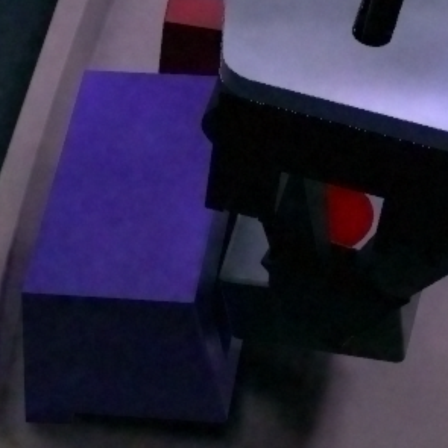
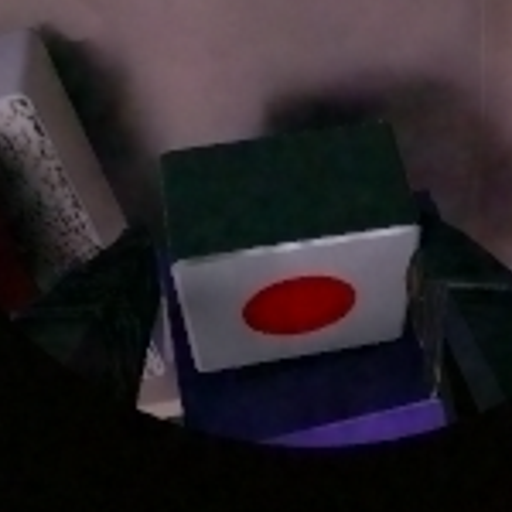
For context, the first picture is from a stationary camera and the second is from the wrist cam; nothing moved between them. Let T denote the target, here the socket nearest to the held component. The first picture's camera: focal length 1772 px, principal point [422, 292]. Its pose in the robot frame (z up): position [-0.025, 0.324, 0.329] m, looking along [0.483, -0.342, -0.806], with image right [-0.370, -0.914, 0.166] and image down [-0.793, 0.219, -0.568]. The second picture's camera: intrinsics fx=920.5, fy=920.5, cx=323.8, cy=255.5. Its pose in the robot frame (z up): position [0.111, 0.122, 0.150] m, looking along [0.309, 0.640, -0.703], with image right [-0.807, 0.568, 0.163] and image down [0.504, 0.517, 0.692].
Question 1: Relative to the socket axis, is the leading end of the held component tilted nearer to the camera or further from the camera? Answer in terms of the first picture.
further

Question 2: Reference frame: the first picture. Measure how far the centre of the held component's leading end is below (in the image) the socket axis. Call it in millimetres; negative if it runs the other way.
-3.8

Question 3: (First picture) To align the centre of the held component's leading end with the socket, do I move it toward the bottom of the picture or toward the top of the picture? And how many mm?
down, 3.8 mm

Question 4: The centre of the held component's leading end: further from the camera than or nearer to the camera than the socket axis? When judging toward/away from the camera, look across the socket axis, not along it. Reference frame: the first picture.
further

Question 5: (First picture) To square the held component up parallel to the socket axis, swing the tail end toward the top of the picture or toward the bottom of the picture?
up

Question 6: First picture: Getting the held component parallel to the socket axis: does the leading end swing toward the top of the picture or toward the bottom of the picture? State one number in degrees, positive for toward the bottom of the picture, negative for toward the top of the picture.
3

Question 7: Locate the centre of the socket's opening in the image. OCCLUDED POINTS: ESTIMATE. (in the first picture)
[234, 255]

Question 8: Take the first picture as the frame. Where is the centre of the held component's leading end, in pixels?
[245, 237]

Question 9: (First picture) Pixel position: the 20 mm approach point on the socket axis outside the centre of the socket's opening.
[331, 261]

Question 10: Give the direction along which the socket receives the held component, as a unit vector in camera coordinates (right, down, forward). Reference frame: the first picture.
[-0.99, -0.06, 0.10]

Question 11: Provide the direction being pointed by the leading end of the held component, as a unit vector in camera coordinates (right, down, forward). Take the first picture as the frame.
[-0.98, -0.12, 0.14]

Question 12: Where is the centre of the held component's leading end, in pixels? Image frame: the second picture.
[292, 308]

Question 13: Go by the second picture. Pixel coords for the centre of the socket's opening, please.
[319, 308]

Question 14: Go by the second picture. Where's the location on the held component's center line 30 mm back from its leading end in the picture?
[283, 212]

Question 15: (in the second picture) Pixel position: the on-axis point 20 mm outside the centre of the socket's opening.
[309, 249]

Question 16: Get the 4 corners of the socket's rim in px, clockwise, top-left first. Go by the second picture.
[209, 282], [404, 236], [437, 334], [227, 385]

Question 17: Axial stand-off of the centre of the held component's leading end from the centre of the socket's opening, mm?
1.3 mm

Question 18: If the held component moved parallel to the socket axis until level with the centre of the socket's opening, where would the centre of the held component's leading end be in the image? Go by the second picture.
[292, 312]

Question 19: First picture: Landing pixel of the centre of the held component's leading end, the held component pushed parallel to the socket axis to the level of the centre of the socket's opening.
[239, 237]
